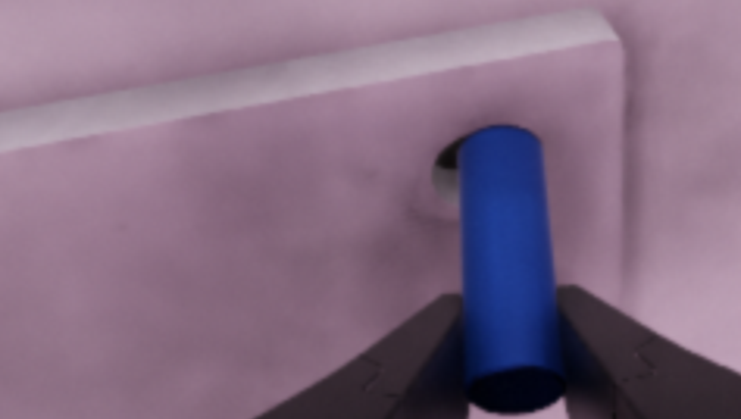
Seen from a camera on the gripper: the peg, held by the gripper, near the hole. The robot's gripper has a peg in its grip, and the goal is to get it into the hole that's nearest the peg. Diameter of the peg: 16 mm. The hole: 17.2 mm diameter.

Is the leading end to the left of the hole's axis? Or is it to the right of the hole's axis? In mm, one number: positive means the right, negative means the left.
5.9
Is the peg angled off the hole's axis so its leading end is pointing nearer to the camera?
Yes
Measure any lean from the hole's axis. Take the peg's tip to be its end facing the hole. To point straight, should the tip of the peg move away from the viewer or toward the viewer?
away
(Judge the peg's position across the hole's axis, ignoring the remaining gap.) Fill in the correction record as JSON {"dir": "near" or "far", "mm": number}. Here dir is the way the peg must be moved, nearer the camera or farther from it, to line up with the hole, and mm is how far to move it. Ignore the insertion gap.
{"dir": "far", "mm": 7.2}
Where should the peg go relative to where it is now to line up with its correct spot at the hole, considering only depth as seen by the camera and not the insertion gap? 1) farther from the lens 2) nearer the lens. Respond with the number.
1
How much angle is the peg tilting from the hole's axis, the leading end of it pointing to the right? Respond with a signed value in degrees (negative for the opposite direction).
15
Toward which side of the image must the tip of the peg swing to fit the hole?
Left
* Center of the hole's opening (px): x=475, y=171
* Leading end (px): x=500, y=151
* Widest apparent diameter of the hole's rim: 88 px
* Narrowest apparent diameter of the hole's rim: 71 px
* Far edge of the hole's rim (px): x=489, y=203
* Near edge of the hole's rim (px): x=460, y=138
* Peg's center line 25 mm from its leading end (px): x=507, y=261
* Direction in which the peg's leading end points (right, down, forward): [-0.04, -0.80, 0.61]
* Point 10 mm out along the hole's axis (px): x=486, y=201
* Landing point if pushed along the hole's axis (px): x=491, y=131
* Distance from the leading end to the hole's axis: 9.3 mm
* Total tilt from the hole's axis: 18 degrees
